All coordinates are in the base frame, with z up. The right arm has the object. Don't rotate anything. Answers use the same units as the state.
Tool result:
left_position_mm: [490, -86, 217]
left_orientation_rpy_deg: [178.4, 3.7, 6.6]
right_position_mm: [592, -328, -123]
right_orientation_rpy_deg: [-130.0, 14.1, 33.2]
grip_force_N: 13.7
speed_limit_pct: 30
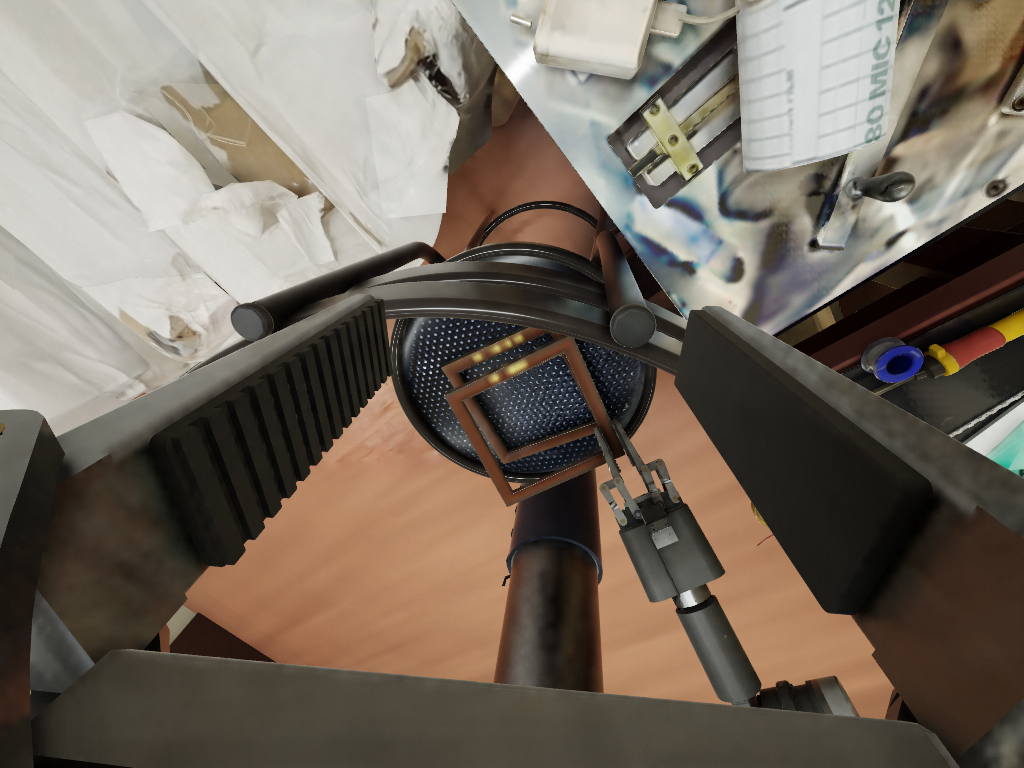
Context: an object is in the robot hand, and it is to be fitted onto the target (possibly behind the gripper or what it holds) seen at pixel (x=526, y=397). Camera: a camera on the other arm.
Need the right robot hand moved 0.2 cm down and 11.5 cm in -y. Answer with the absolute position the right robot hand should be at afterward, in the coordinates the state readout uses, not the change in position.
[592, -443, -125]
